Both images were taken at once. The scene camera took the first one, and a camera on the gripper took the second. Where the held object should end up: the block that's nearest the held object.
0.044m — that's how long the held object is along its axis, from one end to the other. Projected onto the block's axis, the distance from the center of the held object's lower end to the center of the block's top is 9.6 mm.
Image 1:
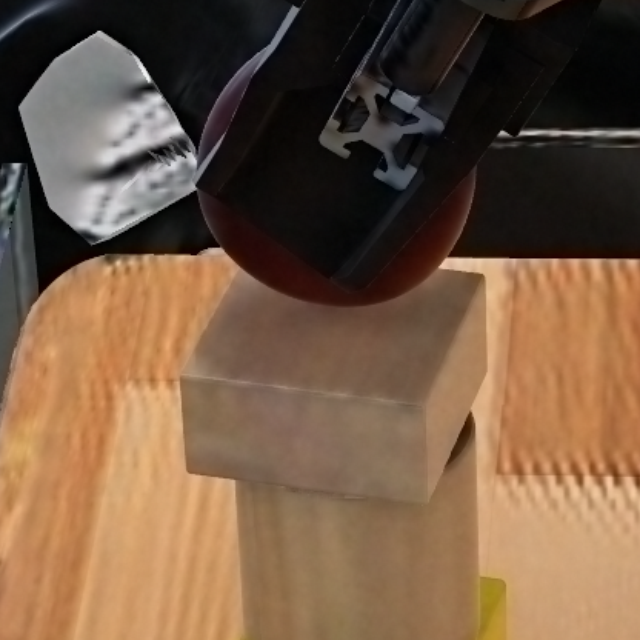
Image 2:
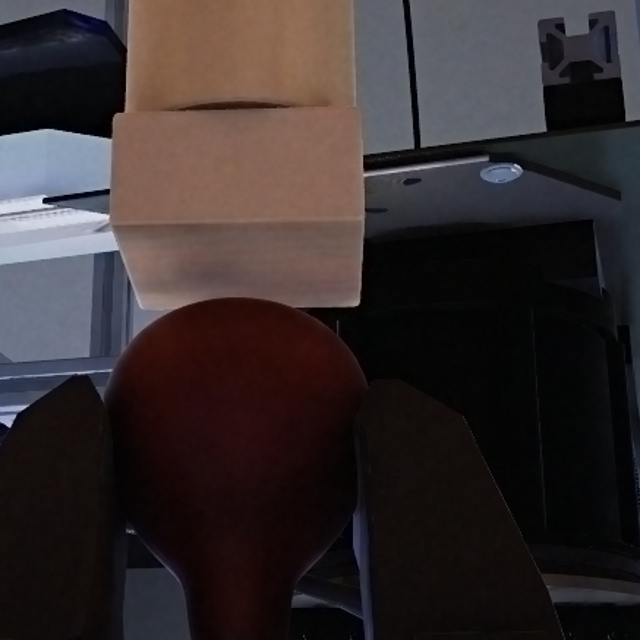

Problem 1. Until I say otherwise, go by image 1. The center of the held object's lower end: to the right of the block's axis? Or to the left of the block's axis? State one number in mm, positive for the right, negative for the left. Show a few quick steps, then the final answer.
Leading end at (306, 245), block at (334, 321)
Gap along the axis ≈ 9.6 mm
Pushed straight on, it lands at (309, 313)
Its miss has a component of 24.3 px to the left
Scale that way ≈ 8.44 px/mm
Offset = 24.3 / 8.44 = 2.9 mm
Final answer: -2.9

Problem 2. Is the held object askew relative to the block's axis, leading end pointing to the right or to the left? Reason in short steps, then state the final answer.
Leading end at (306, 245)
10 mm back along its center line: (332, 182)
If it were straight, that would be at (303, 172)
The difference has a component of 28.3 px to the right
At about 8.6 px/mm, that's 28.3 / 8.6 = 3.3 mm
Its back end leans asin(3.3 / 10) = 19° that way, so its leading end points to the left
Final answer: left

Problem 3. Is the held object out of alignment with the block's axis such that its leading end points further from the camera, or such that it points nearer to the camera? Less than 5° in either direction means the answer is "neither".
further

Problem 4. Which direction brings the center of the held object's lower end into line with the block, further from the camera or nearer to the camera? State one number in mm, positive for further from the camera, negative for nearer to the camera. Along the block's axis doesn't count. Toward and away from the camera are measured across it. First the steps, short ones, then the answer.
Image 1: leading end at (306, 245), block at (334, 321)
Image 2: leading end at (236, 352), block at (242, 269)
Let g be the gap along the axis, d the offset away from image 1's camera, and s the offset to the right in image 1
s ≈ -2.9 mm
In image 1 it looks 9.1 mm out along the axis: 0.84 g + 0.55 d = 9.1
In image 2 it looks -0.7 mm across the axis (right is positive): -0.93 d - 0.35 s = -0.7
Solving: g = 9.6 mm, d = 1.8 mm
Final answer: -1.8
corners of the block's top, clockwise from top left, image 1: (249, 241), (488, 270), (424, 405), (175, 373)
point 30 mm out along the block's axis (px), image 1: (324, 102)
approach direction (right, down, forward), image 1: [0.04, 0.84, 0.55]
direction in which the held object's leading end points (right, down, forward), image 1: [-0.30, 0.72, 0.63]
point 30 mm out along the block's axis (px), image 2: (241, 511)
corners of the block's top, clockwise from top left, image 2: (105, 225), (366, 219), (361, 308), (137, 311)
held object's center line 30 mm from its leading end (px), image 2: (238, 567)
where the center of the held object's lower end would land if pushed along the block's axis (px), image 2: (236, 279)

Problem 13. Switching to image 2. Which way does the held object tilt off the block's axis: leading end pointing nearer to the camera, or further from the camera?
further
